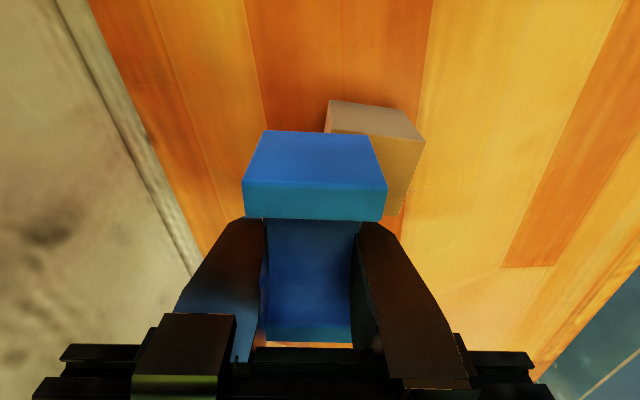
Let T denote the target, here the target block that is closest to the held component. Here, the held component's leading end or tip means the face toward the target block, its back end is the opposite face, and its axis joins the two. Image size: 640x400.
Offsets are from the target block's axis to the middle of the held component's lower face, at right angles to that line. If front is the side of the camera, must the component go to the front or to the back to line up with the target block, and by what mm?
To the front, 11.1 mm.
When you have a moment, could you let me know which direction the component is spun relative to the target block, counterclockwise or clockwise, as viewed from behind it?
Counterclockwise
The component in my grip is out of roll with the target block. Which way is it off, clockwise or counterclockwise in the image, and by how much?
Counterclockwise, by 5°.
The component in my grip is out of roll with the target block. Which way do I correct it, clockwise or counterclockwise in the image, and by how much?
Clockwise, by 5°.
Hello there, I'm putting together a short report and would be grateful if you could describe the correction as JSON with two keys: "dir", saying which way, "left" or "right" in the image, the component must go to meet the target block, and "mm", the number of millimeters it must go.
{"dir": "right", "mm": 19.5}
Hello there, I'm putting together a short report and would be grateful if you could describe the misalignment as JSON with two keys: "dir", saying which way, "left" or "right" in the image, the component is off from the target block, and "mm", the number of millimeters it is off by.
{"dir": "left", "mm": 19.5}
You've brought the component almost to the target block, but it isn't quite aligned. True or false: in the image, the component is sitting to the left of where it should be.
True
